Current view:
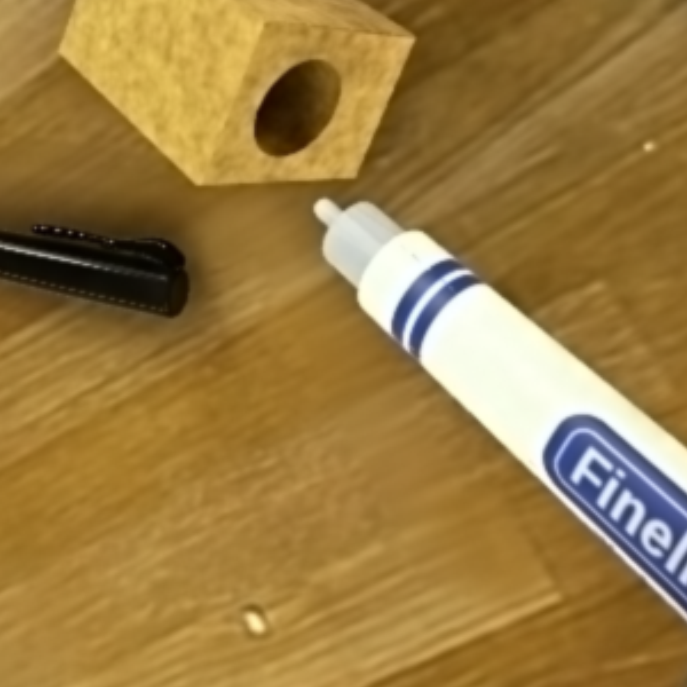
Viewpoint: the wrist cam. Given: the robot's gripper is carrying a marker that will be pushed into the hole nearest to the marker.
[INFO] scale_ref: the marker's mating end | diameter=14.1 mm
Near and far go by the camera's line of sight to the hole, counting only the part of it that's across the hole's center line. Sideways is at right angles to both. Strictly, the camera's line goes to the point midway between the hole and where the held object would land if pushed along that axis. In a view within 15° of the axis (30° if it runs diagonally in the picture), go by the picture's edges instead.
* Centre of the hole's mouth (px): (298, 108)
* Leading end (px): (317, 203)
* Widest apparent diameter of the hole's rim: 111 px
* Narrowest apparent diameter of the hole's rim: 68 px
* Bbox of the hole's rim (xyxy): [253, 59, 341, 157]
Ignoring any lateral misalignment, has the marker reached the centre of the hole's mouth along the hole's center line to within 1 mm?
No
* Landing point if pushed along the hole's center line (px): (249, 144)
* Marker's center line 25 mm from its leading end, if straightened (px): (429, 300)
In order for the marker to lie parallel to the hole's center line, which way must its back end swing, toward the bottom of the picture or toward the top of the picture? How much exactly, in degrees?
0.7 degrees up
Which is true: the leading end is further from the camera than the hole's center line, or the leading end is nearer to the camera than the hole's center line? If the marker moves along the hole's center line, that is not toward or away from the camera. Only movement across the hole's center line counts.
Nearer
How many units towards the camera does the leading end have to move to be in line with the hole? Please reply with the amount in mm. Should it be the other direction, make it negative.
-4.3
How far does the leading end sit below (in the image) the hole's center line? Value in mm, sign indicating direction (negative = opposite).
10.0
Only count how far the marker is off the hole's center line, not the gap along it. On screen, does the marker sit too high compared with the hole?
No
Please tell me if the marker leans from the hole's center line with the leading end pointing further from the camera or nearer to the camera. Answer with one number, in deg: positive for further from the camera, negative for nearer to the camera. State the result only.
0.6
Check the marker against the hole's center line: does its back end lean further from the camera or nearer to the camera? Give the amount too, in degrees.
0.6 degrees nearer
